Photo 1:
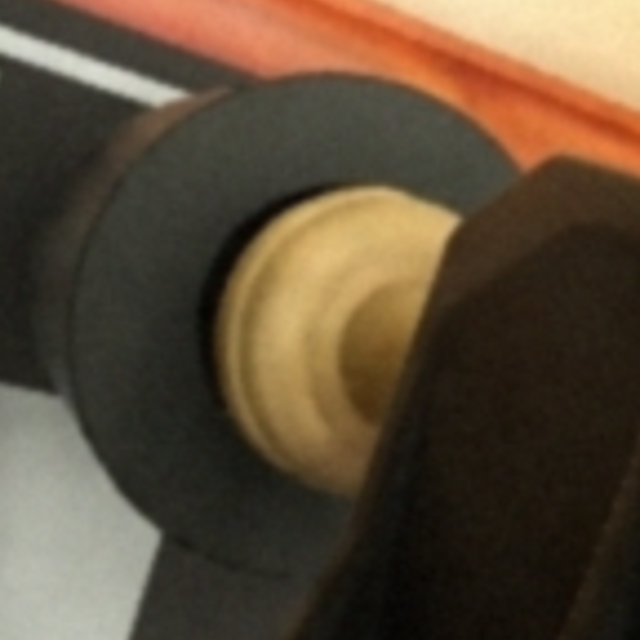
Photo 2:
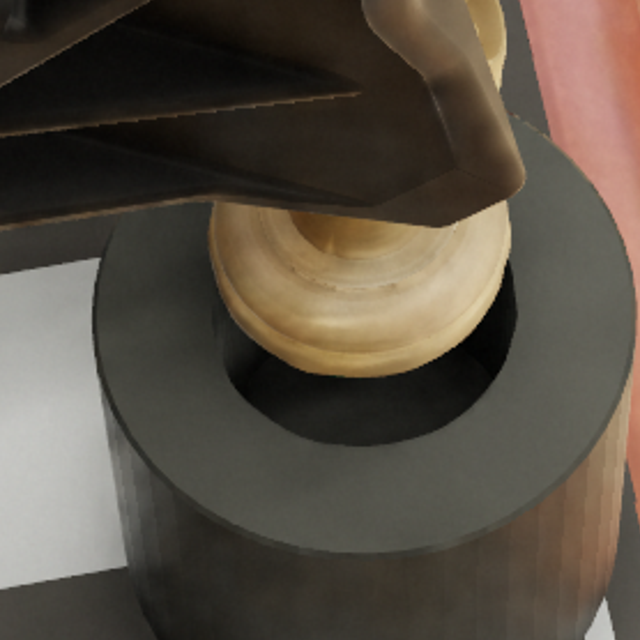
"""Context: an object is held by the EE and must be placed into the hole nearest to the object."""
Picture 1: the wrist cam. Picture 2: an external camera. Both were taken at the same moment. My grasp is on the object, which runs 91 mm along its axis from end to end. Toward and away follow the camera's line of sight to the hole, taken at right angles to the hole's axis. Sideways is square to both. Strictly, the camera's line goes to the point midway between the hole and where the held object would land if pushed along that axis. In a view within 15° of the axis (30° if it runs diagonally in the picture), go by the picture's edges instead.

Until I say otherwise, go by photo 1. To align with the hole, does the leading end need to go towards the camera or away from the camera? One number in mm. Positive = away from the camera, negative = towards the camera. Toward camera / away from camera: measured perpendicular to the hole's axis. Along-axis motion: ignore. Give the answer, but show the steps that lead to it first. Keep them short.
Photo 1: leading end at (359, 338), hole at (342, 328)
Photo 2: leading end at (358, 242), hole at (363, 308)
Let g be the gap along the axis, d the offset away from photo 1's camera, and s the offset downward in photo 1
s ≈ 0.2 mm
In photo 1 it looks 2.0 mm out along the axis: 0.31 g + 0.95 d = 2.0
In photo 2 it looks 6.6 mm out along the axis: 0.46 g - 0.89 d - 0.04 s = 6.6
Solving: g = 11.3 mm, d = -1.6 mm
Answer: 1.6
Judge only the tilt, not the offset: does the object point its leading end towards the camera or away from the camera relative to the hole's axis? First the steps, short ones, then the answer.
If it were straight, the object would be seen about 19° from end-on
It's seen about 24° from end-on
Its tail end leans 24 - 19 = 5° away from the camera, so its leading end points towards the camera
Answer: towards
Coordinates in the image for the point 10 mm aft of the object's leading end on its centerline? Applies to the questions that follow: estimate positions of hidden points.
(400, 352)
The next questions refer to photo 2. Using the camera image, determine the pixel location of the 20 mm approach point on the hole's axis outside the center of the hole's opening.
(361, 215)
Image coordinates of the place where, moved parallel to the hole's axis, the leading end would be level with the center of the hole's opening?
(360, 294)
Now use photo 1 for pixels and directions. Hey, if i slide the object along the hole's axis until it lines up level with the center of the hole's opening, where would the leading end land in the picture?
(328, 325)
